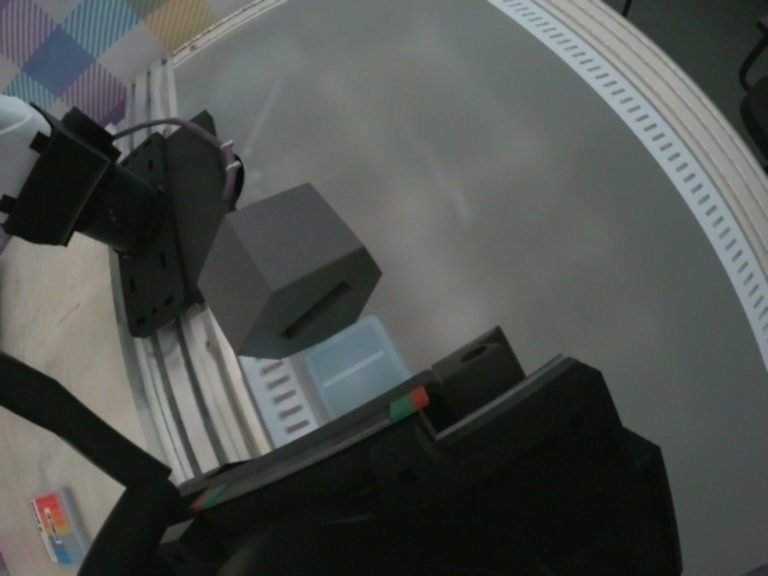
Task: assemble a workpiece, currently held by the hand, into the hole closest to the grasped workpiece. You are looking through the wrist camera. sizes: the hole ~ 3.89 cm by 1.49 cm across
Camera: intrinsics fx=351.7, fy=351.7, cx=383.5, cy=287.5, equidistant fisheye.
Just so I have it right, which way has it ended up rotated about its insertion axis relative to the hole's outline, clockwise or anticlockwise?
Clockwise
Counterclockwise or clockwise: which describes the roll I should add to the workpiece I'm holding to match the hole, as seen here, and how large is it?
Counterclockwise, 3°.
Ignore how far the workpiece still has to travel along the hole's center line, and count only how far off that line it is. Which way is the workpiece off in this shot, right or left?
It's off to the right.
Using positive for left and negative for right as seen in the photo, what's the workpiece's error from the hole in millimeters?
-2.4 mm
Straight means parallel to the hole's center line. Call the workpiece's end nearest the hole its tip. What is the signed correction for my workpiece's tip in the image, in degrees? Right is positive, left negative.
-11°
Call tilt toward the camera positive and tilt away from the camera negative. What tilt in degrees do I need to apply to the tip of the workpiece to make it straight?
+10°
